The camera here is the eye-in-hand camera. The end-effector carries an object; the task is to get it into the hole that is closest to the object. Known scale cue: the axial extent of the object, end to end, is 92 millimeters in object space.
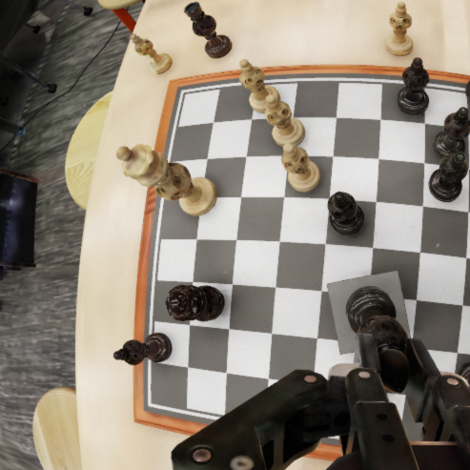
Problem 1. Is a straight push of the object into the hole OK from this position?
Not yet. Tilt the object's tail end 7.8 degrees left and 20.0 degrees up in the image, pivoting on its leading end. Then push it straight in.
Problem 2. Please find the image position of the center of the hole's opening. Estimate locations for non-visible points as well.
(370, 310)
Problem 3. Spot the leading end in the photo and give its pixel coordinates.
(369, 310)
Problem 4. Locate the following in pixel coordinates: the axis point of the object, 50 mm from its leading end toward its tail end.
(382, 346)
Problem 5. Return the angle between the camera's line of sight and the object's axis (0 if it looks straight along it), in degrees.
22.0 degrees
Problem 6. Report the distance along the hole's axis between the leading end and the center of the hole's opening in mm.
Can't tell exactly from nearly end-on: about 25 to 52 mm. A side view would help.
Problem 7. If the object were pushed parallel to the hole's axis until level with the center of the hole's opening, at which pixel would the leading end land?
(370, 309)
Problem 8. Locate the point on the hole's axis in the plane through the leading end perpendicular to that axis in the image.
(369, 311)
